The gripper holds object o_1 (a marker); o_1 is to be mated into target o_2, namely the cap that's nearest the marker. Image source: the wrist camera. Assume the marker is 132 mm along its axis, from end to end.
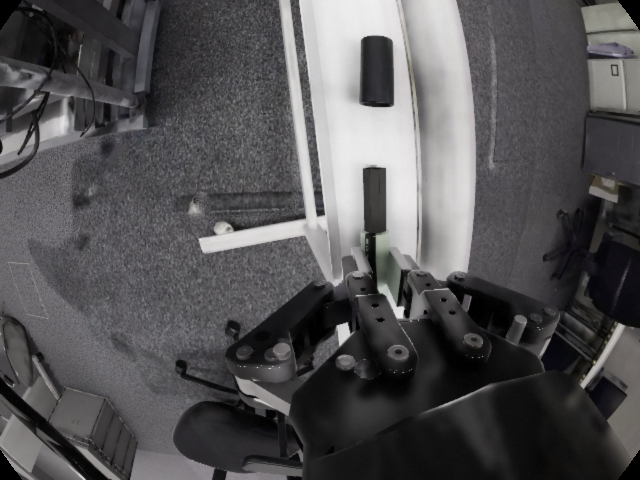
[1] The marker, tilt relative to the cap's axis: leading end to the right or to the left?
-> left

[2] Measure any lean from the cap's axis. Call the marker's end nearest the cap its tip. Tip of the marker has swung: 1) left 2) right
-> 1

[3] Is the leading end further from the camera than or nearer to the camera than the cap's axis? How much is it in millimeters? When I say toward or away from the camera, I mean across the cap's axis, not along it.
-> Unclear from this view: probably between 8.0 mm nearer and 7.0 mm further. I'd look again from closer, or from another side.
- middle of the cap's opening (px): [376, 104]
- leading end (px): [374, 168]
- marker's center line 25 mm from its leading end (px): [375, 211]
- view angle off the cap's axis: 80.6°
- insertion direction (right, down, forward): [0.02, -0.94, -0.35]
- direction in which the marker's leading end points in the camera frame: [-0.07, -0.94, -0.33]
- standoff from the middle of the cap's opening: 35.5 mm
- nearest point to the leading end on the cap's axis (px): [374, 168]
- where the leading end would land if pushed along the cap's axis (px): [376, 105]
